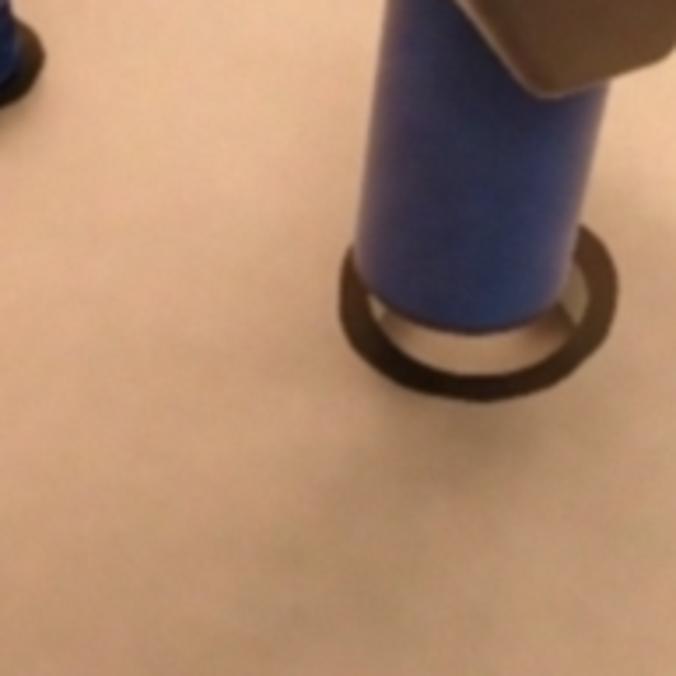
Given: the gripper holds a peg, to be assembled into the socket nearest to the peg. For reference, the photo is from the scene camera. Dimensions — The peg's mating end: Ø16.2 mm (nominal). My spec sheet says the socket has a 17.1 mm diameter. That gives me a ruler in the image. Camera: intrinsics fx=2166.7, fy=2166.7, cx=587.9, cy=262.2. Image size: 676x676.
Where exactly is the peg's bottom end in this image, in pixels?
(459, 262)
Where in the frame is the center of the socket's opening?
(478, 288)
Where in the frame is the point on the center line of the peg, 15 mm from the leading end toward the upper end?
(486, 110)
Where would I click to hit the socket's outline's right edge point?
(588, 290)
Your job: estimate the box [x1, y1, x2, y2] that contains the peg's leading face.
[352, 189, 565, 341]
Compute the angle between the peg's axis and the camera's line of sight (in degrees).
46 degrees
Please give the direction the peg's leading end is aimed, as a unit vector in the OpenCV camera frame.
[-0.17, 0.71, 0.68]
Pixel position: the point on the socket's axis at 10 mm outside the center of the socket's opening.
(481, 203)
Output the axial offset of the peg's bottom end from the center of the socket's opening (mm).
6.9 mm
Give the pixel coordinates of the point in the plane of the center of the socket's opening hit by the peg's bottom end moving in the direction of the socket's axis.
(459, 319)
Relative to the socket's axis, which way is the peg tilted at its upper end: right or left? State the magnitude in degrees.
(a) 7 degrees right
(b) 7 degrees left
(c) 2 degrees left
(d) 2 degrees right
a
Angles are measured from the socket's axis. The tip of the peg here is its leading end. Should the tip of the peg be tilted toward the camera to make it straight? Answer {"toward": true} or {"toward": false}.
{"toward": false}
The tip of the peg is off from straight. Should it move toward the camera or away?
away
